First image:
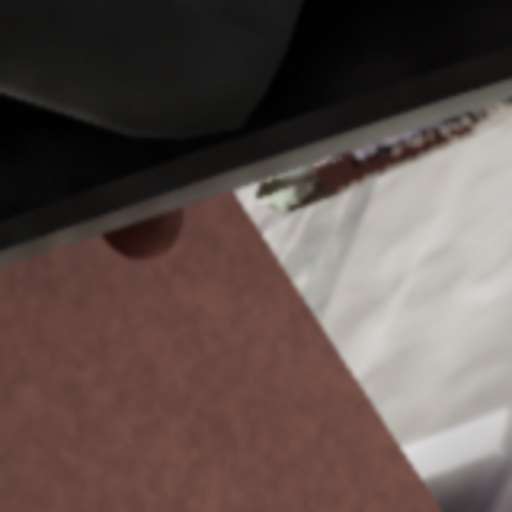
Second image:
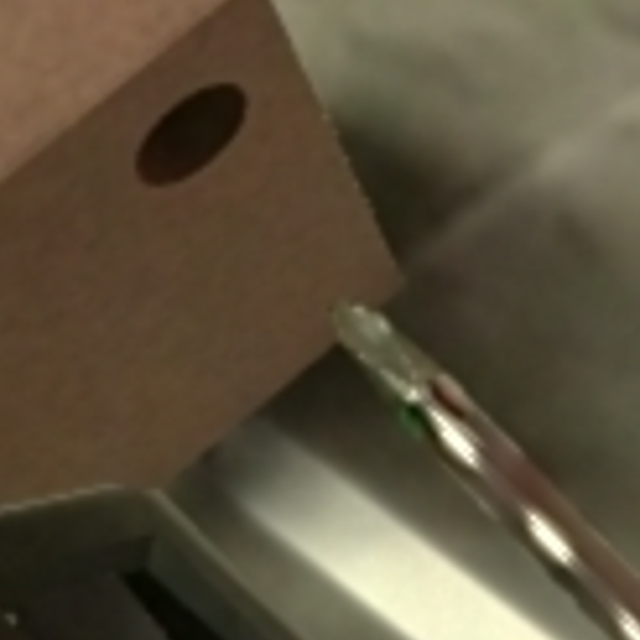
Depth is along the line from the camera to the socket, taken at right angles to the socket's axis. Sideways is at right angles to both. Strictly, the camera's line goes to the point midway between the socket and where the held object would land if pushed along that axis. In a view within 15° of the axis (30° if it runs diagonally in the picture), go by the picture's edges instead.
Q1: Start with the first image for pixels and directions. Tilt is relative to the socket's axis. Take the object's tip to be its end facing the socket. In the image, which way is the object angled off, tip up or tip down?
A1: Tip down
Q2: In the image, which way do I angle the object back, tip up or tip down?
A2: Tip up
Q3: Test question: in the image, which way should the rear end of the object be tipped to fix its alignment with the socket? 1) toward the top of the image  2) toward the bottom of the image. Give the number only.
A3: 2
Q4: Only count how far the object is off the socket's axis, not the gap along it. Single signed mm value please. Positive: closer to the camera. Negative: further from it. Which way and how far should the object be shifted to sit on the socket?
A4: 1
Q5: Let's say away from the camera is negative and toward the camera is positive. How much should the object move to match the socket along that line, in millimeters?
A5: +1 mm
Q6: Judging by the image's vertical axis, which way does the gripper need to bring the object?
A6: Up
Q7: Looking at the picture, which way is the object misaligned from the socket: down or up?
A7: Down
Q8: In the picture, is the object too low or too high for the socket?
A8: It's too low in the picture.
